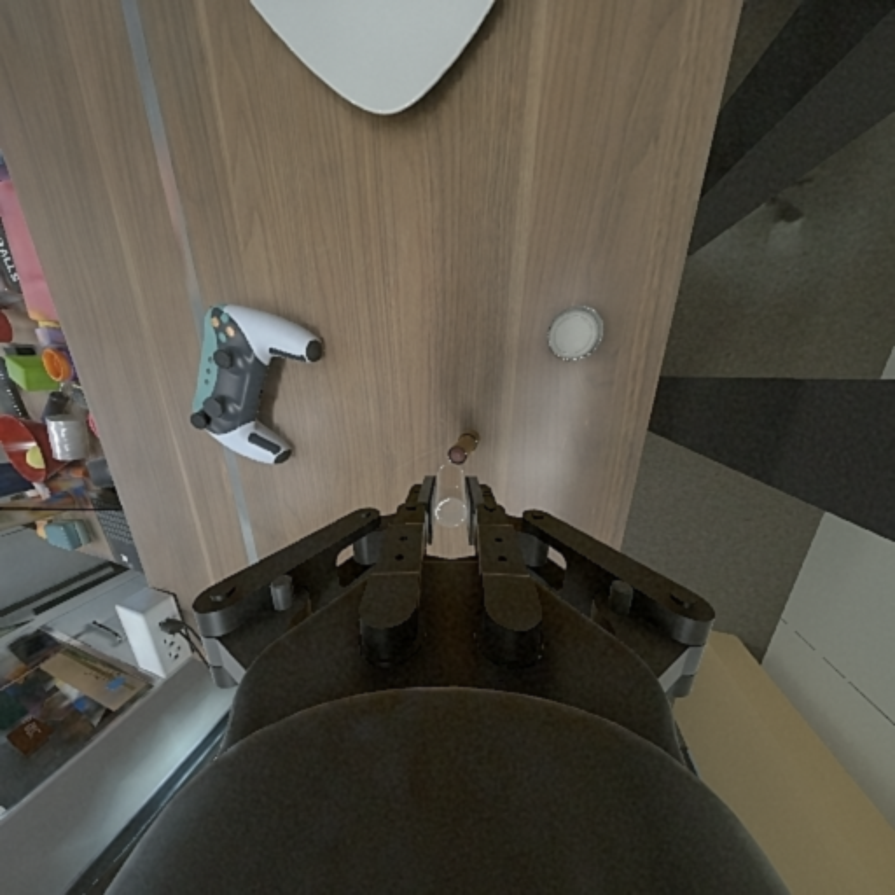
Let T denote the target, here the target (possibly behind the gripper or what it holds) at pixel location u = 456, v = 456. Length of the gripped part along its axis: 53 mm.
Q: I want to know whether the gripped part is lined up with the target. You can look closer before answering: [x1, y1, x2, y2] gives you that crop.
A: [360, 360, 540, 540]
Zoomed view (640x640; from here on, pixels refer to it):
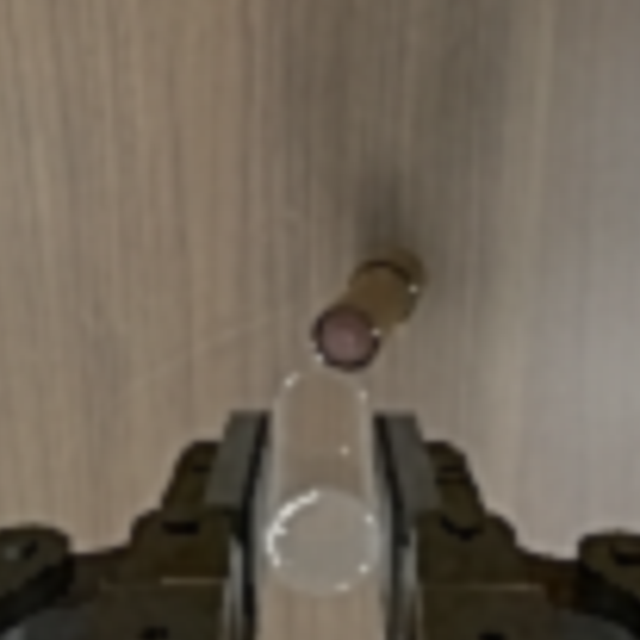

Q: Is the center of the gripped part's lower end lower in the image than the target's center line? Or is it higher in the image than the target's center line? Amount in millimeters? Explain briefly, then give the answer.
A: Leading end at (320, 409), target at (341, 343)
Gap along the axis ≈ 19.3 mm
Pushed straight on, it lands at (343, 377)
Its miss has a component of 34.2 px down in the image
Scale that way ≈ 4.45 px/mm
Offset = 34.2 / 4.45 = 7.7 mm
Answer: lower, 7.7 mm

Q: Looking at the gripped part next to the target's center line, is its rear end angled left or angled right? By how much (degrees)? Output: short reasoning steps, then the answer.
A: Leading end at (320, 409)
50 mm back along its center line: (322, 534)
If it were straight, that would be at (235, 527)
The difference has a component of 84.8 px right
At about 6.6 px/mm, that's 84.8 / 6.6 = 12.8 mm
Its rear end leans asin(12.8 / 50) = 15° that way, so its leading end points left
Answer: right, 15°
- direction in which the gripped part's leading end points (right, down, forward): [0.01, -0.26, 0.96]
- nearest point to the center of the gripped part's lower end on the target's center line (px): (318, 371)
